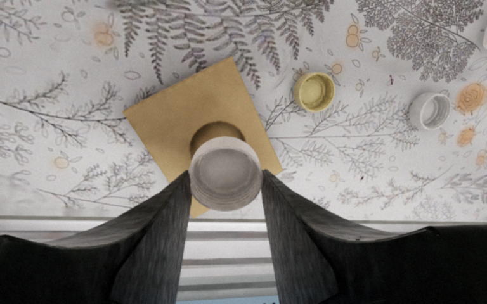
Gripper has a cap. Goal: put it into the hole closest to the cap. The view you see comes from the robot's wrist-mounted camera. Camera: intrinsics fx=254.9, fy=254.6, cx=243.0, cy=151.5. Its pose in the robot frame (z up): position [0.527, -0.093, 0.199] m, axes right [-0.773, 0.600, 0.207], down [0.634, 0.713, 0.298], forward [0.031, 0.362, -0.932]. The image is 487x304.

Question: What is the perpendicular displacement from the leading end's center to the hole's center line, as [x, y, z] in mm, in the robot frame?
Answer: [-0.2, -0.5, 0.0]

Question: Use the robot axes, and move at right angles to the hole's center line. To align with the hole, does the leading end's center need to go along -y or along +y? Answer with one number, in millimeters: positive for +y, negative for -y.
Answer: -0.5

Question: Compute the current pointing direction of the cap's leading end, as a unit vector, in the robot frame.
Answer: [-0.18, -0.01, -0.98]
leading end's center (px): [225, 166]
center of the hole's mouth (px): [218, 149]
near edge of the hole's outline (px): [208, 123]
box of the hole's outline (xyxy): [189, 121, 246, 176]
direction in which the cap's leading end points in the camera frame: [-0.07, -0.41, 0.91]
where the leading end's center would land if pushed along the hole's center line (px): [219, 150]
